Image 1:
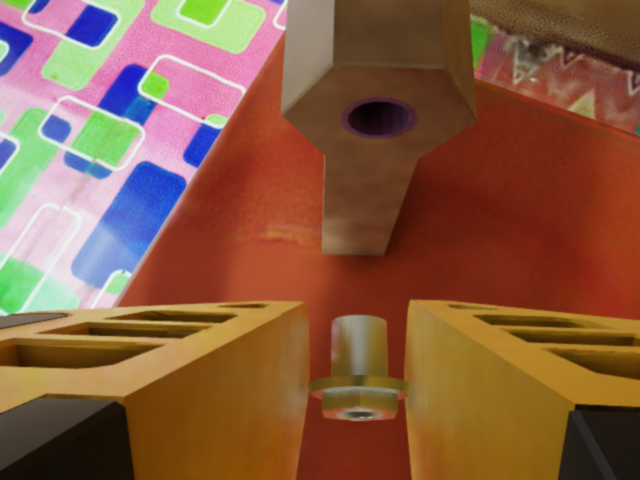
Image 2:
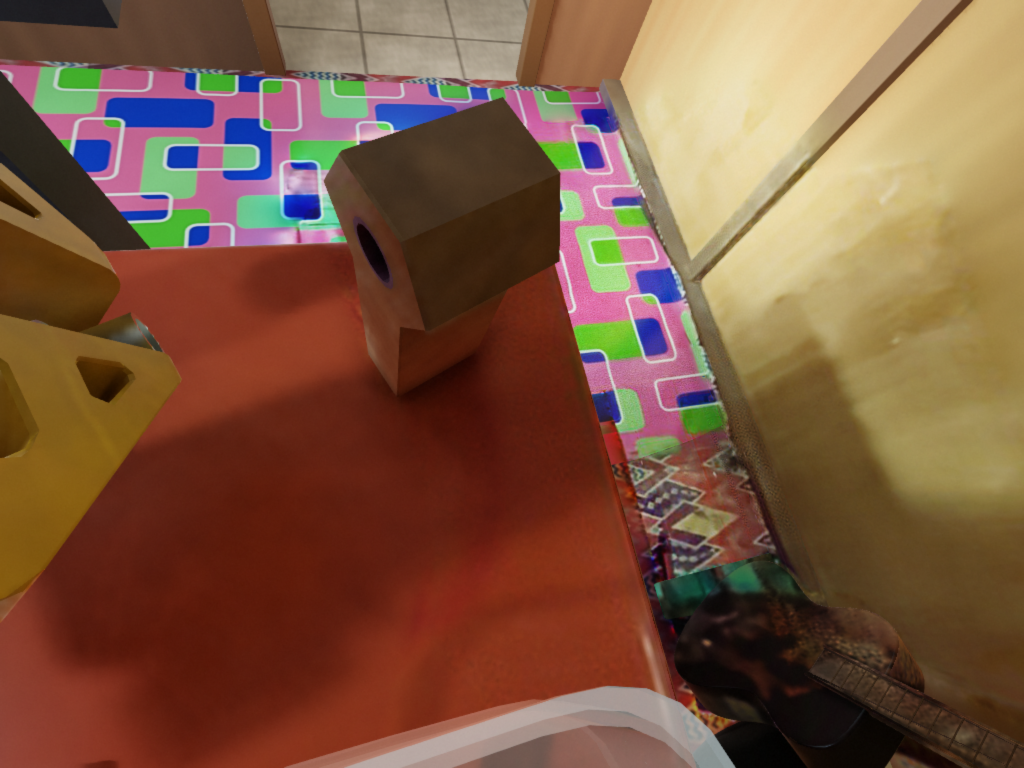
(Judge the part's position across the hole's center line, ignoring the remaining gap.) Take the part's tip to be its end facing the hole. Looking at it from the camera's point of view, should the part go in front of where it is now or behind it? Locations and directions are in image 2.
front

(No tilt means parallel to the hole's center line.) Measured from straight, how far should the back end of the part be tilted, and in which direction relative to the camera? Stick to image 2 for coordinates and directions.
2°, away from the camera

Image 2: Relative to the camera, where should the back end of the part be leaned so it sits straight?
Away from the camera

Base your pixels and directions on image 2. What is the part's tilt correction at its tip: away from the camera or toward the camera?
The tip needs 2° toward the camera.

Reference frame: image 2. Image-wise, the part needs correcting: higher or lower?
Lower

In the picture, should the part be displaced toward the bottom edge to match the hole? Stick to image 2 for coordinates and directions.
Yes

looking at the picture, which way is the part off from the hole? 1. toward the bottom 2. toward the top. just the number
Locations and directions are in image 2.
2
